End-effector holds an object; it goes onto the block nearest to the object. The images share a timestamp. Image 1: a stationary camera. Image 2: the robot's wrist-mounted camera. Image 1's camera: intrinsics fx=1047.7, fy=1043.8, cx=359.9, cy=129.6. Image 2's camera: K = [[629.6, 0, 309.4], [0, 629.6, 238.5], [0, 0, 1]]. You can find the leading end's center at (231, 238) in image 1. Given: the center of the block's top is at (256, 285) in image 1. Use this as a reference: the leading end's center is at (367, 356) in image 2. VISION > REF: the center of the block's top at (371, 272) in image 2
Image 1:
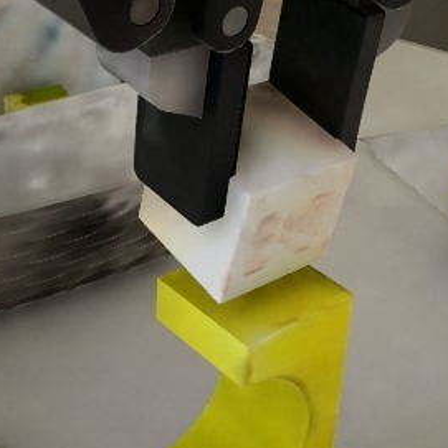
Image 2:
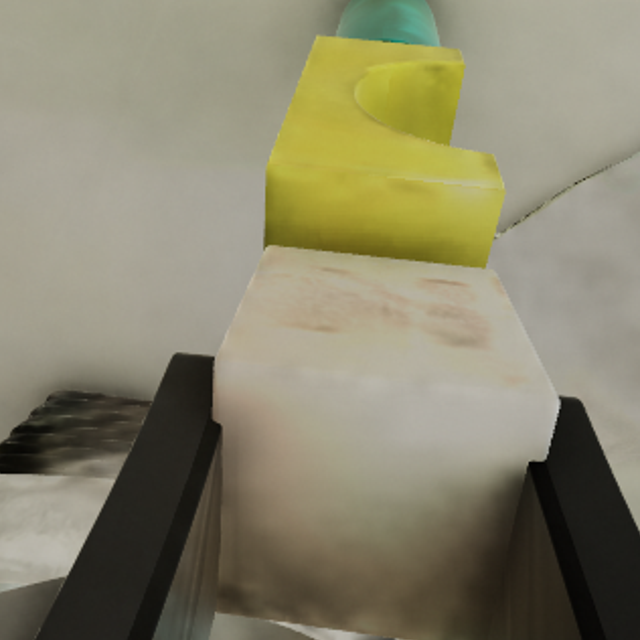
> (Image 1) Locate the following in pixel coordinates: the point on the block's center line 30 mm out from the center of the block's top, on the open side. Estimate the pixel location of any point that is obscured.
(266, 158)

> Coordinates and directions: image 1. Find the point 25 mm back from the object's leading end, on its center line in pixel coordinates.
(257, 146)

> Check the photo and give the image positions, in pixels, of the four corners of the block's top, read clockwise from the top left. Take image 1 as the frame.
(155, 276), (263, 233), (355, 294), (246, 347)

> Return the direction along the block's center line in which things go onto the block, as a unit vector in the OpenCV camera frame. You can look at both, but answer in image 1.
[-0.11, 0.90, 0.43]

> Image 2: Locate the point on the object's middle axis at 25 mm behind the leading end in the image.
(365, 491)

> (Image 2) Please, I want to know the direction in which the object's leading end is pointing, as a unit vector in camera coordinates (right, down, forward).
[0.09, -0.33, 0.94]

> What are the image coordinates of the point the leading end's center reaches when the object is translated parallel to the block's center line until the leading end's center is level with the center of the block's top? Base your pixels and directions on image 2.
(368, 318)

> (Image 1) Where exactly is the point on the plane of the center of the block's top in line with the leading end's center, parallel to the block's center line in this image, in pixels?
(229, 269)

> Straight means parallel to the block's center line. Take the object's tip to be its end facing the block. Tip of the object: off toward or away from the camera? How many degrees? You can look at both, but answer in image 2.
Away, 13°

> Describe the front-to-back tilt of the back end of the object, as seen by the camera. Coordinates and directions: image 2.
Leaning toward the camera

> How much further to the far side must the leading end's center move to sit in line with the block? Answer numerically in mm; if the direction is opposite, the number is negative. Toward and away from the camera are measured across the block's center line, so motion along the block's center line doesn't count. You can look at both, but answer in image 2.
-8.0

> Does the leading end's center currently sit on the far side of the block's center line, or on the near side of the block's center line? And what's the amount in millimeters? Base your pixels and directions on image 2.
far side, 8.0 mm

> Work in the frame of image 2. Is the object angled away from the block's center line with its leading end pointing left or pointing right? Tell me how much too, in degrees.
left, 1 degree

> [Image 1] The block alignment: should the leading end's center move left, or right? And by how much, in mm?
right, 5.8 mm
